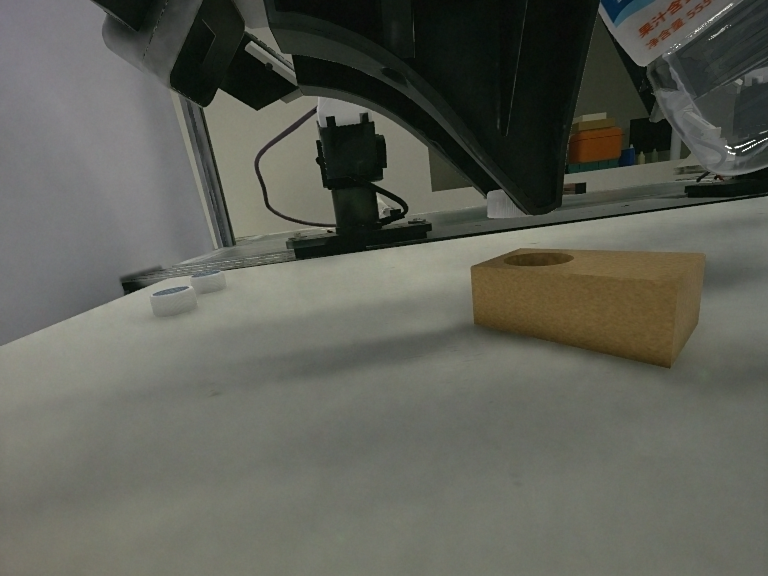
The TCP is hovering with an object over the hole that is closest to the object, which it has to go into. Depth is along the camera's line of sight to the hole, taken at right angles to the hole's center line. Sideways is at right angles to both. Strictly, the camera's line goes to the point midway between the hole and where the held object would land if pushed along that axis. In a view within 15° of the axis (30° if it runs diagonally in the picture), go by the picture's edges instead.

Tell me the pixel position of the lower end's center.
(519, 213)
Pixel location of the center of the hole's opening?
(537, 258)
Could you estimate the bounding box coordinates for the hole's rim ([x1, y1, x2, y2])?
[503, 252, 574, 266]
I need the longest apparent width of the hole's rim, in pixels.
71 px
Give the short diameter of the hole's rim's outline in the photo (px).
14 px
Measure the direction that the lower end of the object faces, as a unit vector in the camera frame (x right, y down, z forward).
[0.13, 0.95, 0.27]
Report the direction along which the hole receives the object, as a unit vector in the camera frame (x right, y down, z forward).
[0.13, 0.96, 0.25]
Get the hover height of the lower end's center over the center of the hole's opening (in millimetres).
20.1 mm
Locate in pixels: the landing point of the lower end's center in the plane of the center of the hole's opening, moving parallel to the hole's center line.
(520, 256)
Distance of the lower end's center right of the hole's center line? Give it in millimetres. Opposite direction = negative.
-6.9
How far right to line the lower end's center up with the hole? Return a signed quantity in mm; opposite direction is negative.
6.9
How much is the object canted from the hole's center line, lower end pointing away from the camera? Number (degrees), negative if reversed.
1
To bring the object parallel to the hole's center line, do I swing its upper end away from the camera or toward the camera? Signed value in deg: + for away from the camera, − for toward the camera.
1
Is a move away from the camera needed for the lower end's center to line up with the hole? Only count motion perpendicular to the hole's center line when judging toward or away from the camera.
no
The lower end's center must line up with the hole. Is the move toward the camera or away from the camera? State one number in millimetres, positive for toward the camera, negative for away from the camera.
7.3
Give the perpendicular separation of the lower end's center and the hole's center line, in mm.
10.1 mm
